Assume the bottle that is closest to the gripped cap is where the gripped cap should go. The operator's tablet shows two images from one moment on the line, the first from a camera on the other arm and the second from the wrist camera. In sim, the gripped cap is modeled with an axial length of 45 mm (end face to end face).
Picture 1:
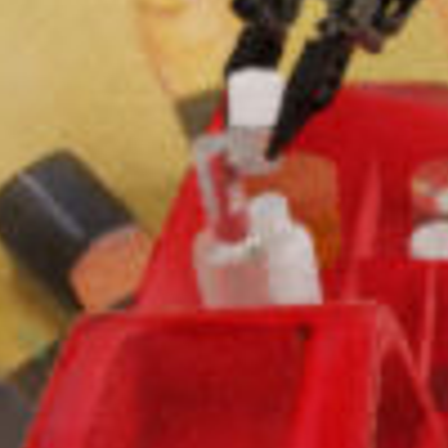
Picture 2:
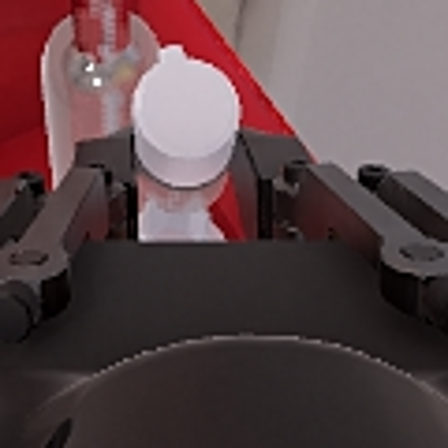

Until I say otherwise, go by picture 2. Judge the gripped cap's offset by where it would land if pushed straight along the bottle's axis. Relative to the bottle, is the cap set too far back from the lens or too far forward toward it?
Too far back from the lens, 2.3 mm.
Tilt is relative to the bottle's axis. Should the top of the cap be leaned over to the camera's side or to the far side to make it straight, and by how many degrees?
To the far side, 15 degrees.
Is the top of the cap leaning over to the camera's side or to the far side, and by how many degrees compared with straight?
To the camera's side, 15 degrees.
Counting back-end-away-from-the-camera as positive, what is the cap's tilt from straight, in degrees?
-15 degrees
